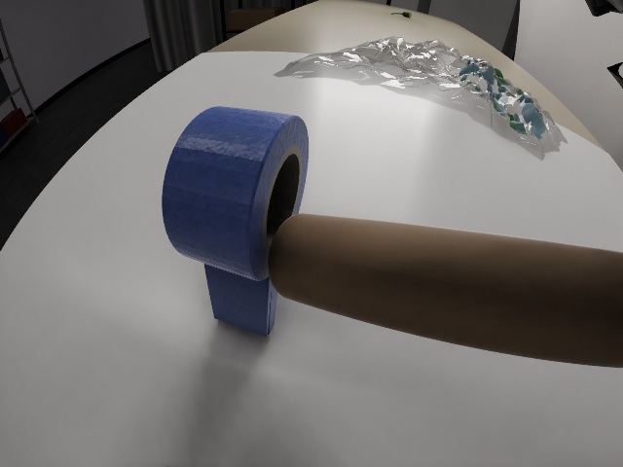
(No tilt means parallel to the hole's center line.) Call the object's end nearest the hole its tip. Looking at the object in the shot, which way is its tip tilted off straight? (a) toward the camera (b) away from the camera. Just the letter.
b

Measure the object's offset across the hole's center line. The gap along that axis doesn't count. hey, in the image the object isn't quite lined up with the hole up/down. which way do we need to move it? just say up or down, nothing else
up

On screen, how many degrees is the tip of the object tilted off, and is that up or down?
5°, down

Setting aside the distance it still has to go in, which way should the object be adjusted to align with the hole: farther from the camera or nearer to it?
Nearer
